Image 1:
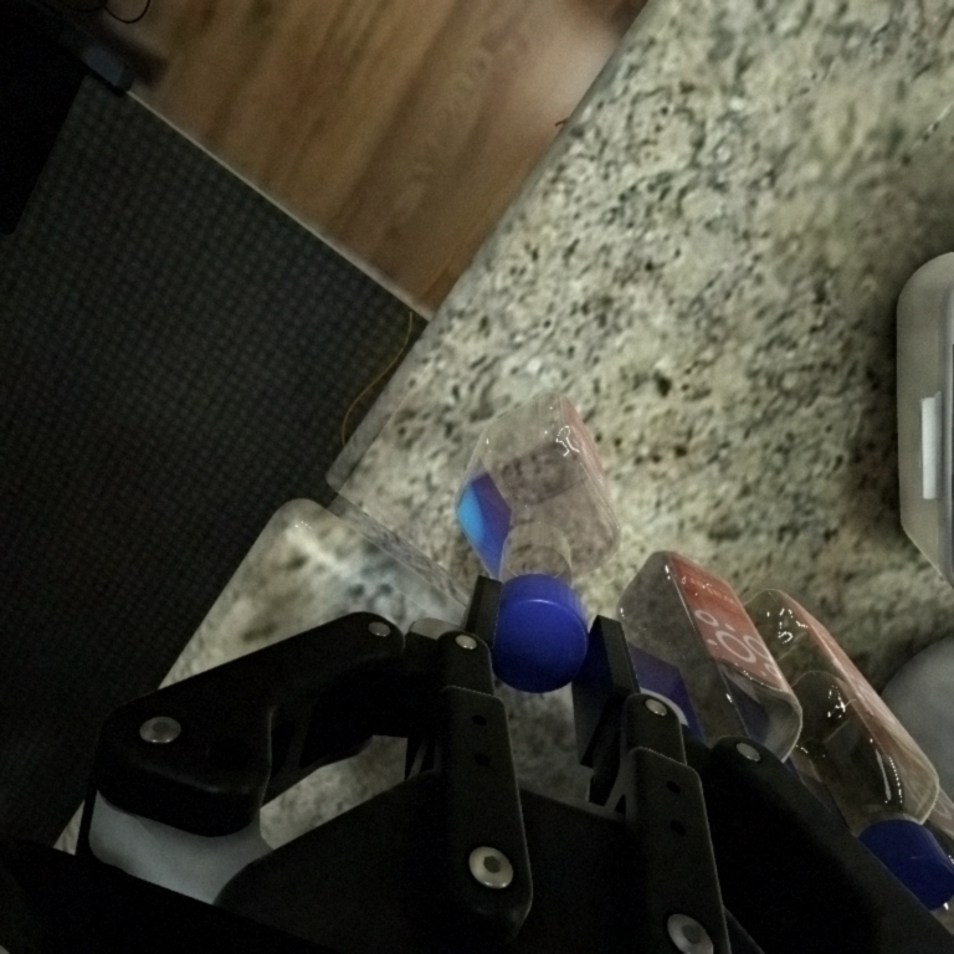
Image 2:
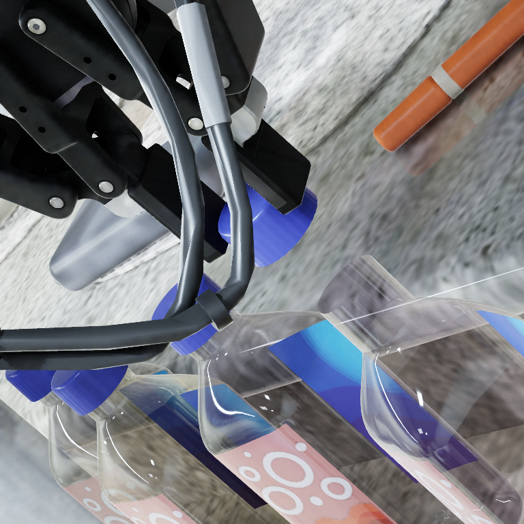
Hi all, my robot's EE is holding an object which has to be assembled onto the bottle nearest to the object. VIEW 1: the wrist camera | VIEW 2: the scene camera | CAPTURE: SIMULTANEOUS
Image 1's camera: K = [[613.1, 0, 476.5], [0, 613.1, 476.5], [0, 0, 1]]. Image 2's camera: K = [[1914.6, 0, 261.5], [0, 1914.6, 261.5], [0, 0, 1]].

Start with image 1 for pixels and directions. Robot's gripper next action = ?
Swing the object's tail end 7° away from the viewer, pivoting on its leading end. Move the object 0.6 mm to the left. Then slide it straight on.
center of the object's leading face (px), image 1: (535, 621)
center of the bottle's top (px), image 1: (534, 577)
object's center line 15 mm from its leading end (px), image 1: (535, 644)
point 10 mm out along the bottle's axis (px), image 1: (534, 591)
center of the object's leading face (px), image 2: (283, 228)
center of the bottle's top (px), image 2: (345, 284)
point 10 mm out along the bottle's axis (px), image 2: (325, 264)
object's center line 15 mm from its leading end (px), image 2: (251, 201)
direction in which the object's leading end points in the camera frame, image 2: [0.71, 0.58, 0.40]
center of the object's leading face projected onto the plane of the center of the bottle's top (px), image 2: (344, 285)
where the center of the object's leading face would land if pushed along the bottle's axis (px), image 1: (536, 577)

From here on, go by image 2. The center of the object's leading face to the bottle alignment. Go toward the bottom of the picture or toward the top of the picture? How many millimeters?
up, 0.7 mm
